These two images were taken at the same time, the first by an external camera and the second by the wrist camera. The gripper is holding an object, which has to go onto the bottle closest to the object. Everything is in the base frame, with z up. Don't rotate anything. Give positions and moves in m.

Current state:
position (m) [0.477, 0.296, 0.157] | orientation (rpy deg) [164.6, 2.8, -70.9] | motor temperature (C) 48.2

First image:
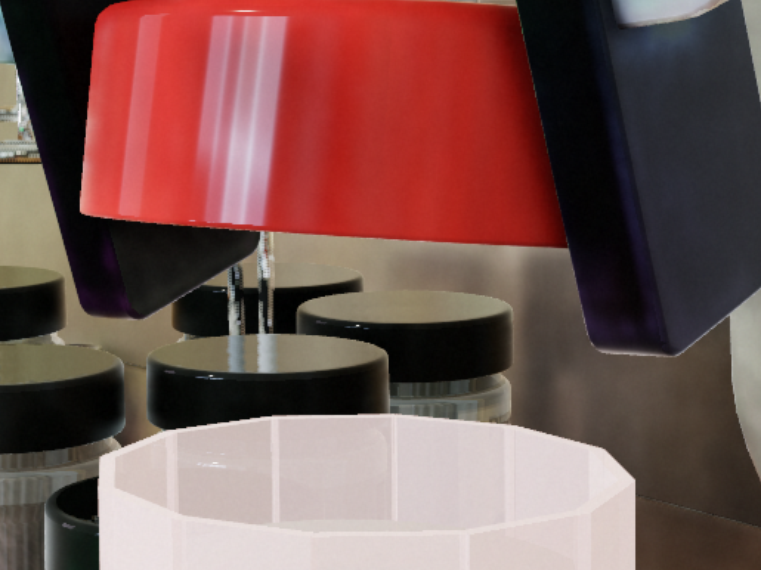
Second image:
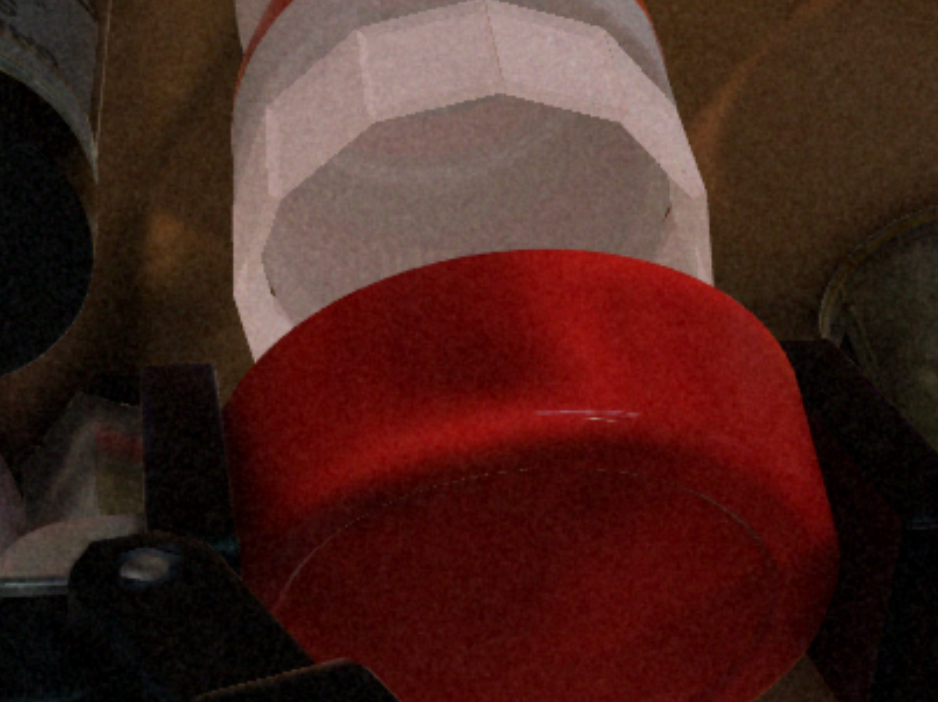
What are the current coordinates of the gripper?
[0.477, 0.296, 0.157]

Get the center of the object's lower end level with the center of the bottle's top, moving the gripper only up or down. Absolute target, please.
[0.477, 0.296, 0.136]
